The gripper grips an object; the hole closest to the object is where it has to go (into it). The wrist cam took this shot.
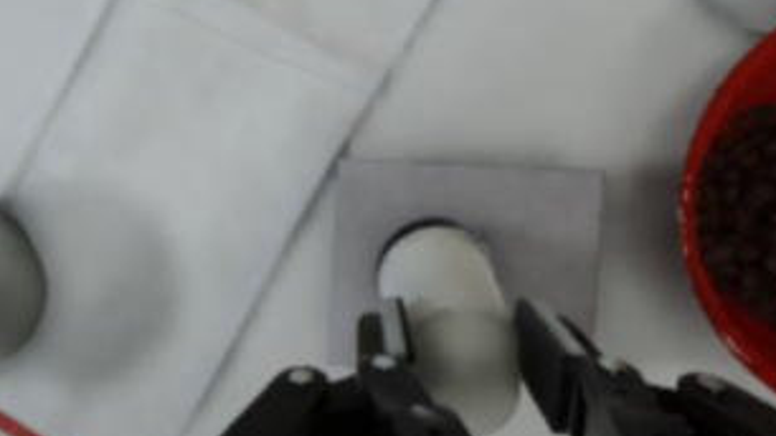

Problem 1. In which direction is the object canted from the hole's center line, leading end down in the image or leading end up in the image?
up
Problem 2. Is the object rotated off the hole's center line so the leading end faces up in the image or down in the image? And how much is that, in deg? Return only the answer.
20° up
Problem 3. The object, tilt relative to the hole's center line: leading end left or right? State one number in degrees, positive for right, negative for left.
-5
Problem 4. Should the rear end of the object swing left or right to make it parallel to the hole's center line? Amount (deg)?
5° left
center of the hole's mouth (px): (435, 277)
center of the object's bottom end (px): (435, 279)
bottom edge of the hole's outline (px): (435, 337)
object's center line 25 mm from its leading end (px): (446, 313)
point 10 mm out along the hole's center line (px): (436, 280)
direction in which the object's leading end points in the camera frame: [0.02, -0.37, 0.93]
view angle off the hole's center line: 8°
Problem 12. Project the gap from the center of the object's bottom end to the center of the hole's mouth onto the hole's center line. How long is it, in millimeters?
Unclear from nearly end-on: probably 0 to 18 mm. A look from the side would help.
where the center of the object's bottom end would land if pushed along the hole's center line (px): (434, 277)
